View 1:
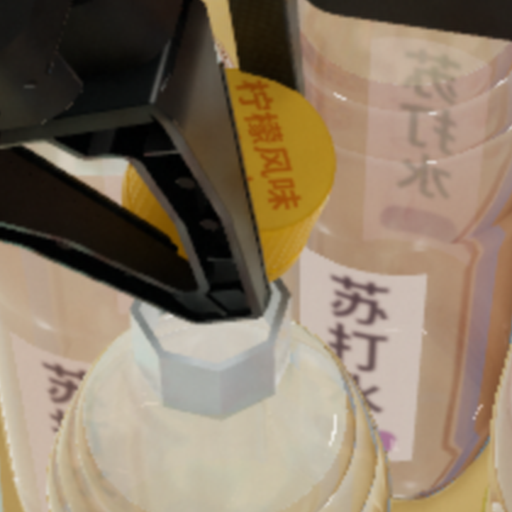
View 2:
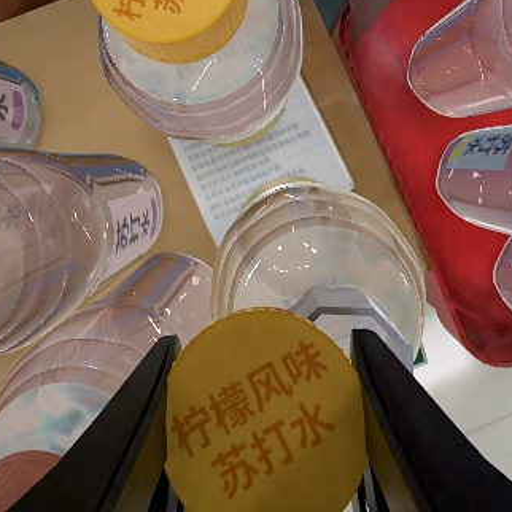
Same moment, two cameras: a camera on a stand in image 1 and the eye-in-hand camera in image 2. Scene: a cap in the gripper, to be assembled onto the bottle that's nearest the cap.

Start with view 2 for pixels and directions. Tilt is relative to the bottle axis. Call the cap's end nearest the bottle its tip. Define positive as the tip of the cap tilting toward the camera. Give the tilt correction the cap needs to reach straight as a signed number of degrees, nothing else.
16

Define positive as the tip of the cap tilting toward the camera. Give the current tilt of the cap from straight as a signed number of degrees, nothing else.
-16

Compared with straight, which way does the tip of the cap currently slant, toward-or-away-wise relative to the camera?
Away from the camera

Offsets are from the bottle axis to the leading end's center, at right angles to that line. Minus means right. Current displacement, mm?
14.9 mm

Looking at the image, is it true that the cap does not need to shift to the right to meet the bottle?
No
